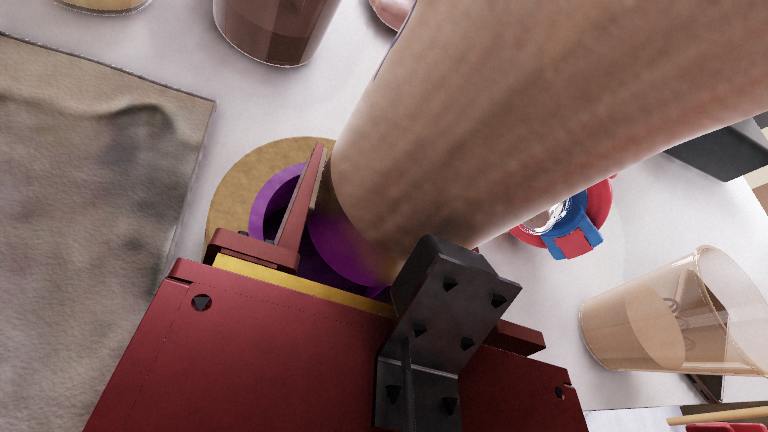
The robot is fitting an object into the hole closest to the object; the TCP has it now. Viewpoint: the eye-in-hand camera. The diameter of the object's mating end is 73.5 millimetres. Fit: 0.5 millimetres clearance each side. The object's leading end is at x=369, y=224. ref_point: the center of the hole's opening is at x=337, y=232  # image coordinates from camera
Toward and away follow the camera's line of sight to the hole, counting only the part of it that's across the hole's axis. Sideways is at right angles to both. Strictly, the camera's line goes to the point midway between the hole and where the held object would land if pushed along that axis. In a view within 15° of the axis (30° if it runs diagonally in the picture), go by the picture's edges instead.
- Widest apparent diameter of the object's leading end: 129 px
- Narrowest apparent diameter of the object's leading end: 104 px
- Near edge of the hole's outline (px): x=288, y=283
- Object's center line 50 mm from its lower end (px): x=418, y=176
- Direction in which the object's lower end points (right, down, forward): [-0.46, 0.43, 0.78]
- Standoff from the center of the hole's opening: 1.8 mm
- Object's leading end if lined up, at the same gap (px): x=339, y=231
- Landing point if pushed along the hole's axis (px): x=367, y=225
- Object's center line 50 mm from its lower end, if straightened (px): x=417, y=176
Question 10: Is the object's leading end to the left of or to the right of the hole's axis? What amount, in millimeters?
Right, 9.0 mm
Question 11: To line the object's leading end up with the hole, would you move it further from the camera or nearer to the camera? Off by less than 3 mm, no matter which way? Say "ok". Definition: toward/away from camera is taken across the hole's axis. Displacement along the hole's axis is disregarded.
Nearer
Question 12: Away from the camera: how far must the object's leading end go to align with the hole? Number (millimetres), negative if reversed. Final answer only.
-16.0
